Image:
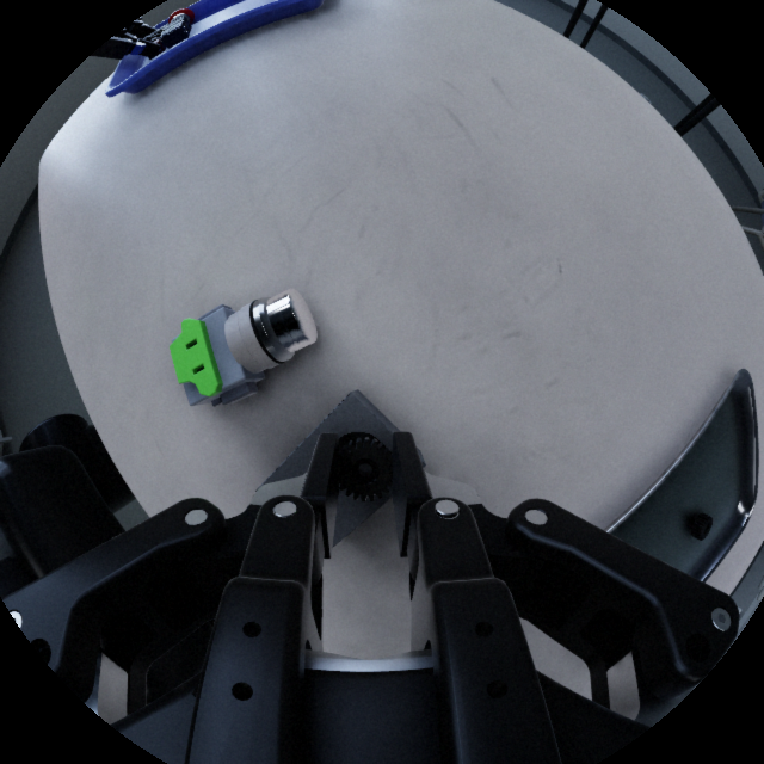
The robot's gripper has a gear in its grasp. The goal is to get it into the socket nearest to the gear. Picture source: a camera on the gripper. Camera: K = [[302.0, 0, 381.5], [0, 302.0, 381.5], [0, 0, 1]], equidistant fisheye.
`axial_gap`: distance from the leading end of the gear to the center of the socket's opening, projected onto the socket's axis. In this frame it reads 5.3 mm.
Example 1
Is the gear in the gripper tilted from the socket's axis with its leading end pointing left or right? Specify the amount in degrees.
Left, 2°
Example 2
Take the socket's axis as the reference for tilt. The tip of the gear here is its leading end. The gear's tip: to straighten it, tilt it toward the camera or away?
Toward, by 8°.
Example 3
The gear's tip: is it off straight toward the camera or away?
Away, by 8°.
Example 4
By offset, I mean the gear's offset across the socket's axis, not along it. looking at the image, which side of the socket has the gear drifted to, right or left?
right
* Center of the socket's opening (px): [358, 460]
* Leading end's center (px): [365, 465]
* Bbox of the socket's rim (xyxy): [329, 431, 388, 488]
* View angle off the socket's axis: 17°
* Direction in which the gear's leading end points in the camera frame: [-0.05, 0.11, 0.99]
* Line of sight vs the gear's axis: 10°
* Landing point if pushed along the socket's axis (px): [366, 461]
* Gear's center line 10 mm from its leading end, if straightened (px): [362, 473]
